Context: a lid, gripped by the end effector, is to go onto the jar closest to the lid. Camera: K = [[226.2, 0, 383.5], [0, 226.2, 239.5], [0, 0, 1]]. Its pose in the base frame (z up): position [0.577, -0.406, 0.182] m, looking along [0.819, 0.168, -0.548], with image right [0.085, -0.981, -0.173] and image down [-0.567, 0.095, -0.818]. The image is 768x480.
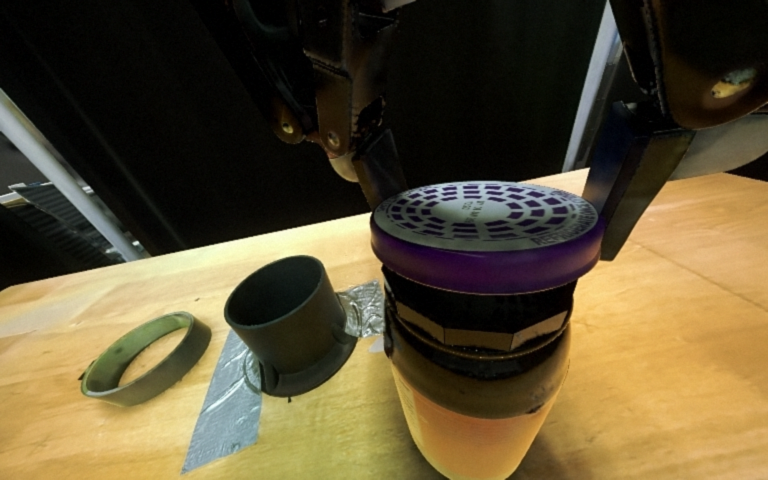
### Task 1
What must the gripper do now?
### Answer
Swing the lid's top 8 degrees closer to the camera, pivoting on its leading end. Move the lid 4.4 mm closer to the camera. Then push it straight on.

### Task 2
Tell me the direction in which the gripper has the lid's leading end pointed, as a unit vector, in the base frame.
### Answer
[-0.14, 0.04, -0.99]

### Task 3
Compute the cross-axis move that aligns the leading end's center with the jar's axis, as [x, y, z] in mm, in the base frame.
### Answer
[-4.3, 0.7, 0.0]

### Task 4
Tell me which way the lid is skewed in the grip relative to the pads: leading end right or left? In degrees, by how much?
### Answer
0 degrees

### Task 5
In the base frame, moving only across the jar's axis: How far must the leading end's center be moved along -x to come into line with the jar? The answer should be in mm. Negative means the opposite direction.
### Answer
4.3
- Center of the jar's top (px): (467, 254)
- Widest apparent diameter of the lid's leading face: 229 px
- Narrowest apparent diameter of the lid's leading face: 94 px
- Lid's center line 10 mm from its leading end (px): (469, 202)
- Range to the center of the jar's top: 8.3 cm
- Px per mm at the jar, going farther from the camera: 1.8
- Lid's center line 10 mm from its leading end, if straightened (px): (468, 204)
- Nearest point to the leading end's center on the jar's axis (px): (468, 238)
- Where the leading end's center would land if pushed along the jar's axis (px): (467, 246)
